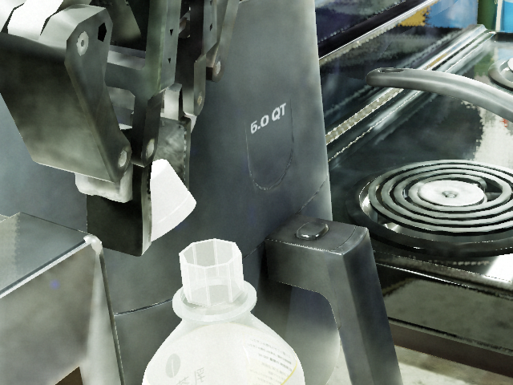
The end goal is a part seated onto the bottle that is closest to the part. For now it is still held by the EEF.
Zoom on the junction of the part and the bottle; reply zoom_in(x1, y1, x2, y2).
zoom_in(50, 110, 290, 350)
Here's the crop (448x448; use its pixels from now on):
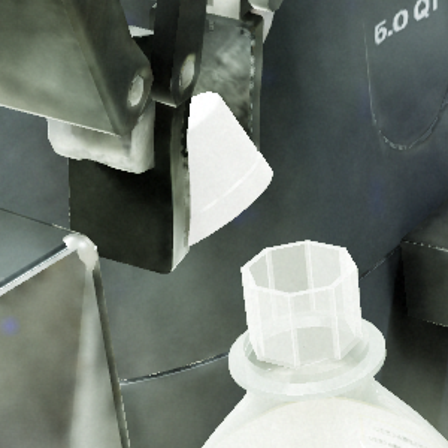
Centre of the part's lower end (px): (211, 212)
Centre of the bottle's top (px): (298, 267)
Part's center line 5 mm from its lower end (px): (197, 191)
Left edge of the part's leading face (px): (149, 251)
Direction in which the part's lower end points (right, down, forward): [0.52, 0.81, 0.27]
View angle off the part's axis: 76°
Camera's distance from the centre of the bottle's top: 29.9 cm
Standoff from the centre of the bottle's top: 15 mm
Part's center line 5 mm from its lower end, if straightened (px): (208, 189)
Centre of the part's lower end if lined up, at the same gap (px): (291, 200)
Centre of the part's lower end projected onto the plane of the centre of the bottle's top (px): (219, 279)

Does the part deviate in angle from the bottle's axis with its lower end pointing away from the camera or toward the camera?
Toward
